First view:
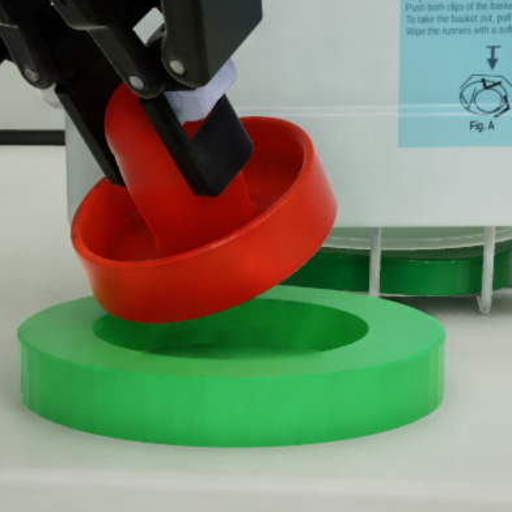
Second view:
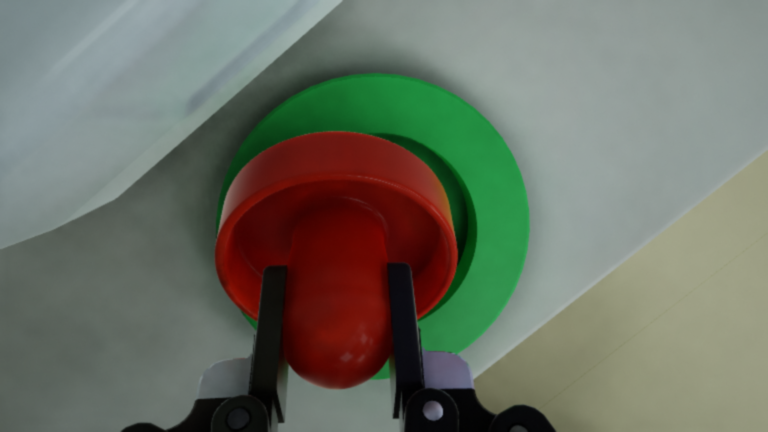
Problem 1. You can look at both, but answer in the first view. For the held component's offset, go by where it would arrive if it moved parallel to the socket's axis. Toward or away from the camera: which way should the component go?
Toward the camera
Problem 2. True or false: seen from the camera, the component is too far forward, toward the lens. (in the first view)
False
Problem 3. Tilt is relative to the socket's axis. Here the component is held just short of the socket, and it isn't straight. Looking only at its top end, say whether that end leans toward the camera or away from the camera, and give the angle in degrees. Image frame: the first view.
Toward the camera, 21°
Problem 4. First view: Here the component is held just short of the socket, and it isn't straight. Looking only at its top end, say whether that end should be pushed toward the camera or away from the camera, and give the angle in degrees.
Away from the camera, 21°
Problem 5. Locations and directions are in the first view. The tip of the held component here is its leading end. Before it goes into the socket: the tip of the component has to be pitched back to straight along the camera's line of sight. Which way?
Toward the lens
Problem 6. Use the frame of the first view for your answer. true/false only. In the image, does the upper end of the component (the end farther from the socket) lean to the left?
true
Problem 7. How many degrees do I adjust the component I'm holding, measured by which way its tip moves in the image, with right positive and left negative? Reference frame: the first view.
-20°
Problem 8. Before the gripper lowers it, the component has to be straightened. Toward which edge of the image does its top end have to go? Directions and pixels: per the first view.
Right
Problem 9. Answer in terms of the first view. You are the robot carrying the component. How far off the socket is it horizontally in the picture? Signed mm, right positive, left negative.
-4 mm
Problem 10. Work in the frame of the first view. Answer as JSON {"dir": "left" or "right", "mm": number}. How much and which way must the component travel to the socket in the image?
{"dir": "right", "mm": 4}
